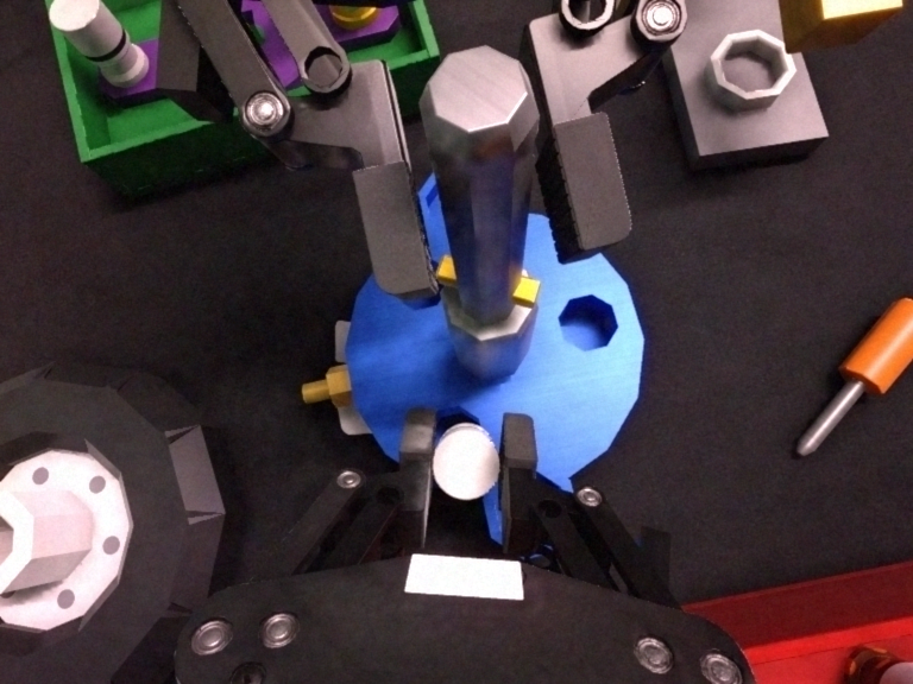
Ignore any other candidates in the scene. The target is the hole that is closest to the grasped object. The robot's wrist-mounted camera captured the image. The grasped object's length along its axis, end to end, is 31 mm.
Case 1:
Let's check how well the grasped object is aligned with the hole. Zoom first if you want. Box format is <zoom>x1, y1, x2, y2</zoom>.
<zoom>380, 380, 540, 540</zoom>
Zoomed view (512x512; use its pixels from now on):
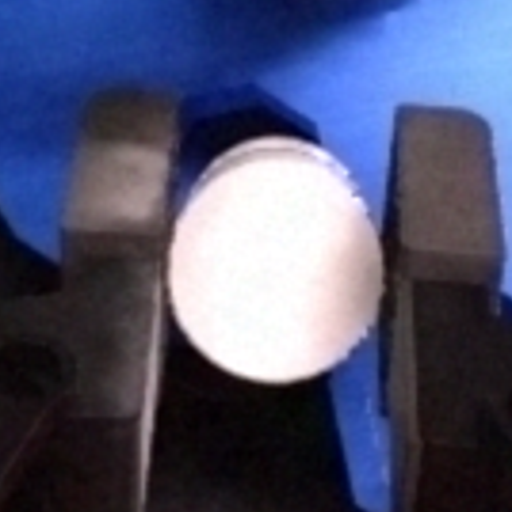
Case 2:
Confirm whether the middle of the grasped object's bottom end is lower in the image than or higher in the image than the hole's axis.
Lower
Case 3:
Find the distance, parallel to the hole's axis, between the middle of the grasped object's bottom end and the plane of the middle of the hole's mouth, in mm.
Can't tell exactly when looking along the axis: about 0 to 17 mm. A look from the side would settle it.
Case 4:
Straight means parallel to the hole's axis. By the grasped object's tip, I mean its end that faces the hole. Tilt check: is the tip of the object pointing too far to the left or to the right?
left
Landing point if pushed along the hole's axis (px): [277, 229]
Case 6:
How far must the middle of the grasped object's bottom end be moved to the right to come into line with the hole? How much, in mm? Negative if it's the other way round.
-4.3
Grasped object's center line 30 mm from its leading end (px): [276, 269]
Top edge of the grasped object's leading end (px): [275, 137]
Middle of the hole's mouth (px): [234, 180]
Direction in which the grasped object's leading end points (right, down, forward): [0.02, 0.08, 1.00]
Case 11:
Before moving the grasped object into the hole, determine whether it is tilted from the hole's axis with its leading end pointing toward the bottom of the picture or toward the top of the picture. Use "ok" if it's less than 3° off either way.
Up
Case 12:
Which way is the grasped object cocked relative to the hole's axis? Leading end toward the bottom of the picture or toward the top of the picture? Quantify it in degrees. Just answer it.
Up, 9°
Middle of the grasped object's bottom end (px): [276, 228]
